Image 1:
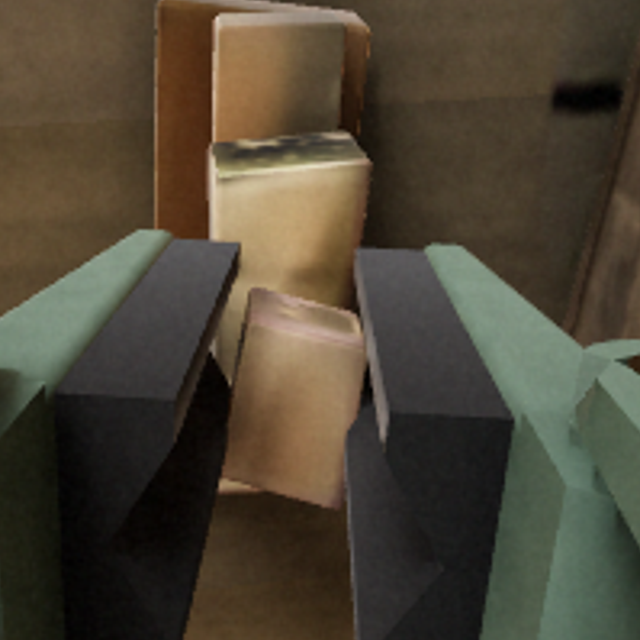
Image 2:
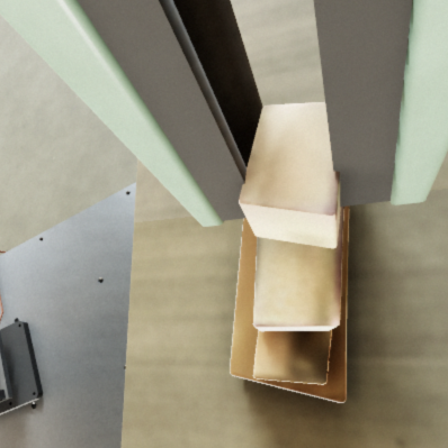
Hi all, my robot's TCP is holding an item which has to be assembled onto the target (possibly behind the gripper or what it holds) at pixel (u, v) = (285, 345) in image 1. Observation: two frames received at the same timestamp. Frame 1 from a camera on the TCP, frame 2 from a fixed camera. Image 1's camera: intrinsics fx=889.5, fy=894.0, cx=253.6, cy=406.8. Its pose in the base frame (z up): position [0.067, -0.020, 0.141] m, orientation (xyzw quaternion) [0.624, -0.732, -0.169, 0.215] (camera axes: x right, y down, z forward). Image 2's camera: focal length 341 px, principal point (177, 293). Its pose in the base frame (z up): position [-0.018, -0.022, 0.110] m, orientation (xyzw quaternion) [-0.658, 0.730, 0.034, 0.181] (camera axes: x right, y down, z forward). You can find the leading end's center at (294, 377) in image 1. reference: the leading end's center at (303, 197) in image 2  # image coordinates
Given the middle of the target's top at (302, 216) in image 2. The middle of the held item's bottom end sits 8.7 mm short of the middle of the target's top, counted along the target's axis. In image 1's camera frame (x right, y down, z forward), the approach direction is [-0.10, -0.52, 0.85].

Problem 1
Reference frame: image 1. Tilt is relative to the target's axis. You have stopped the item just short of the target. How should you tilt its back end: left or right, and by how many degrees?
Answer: Right, 7°

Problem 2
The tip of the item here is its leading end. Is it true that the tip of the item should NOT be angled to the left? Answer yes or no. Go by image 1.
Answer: no

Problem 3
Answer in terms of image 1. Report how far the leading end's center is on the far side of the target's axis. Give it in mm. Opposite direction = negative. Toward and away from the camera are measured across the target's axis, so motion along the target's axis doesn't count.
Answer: -0.1

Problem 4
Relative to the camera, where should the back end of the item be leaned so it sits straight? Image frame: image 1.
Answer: Away from the camera

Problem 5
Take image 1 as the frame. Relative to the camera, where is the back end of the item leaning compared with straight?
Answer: Toward the camera
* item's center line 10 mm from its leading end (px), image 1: (292, 410)
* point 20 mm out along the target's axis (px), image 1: (310, 428)
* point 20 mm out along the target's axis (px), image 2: (306, 164)
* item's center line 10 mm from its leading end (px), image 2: (294, 162)
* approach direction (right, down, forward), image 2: [0.31, 0.19, 0.93]
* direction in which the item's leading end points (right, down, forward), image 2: [0.46, 0.32, 0.83]
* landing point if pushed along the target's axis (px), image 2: (301, 215)
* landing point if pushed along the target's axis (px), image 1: (285, 344)
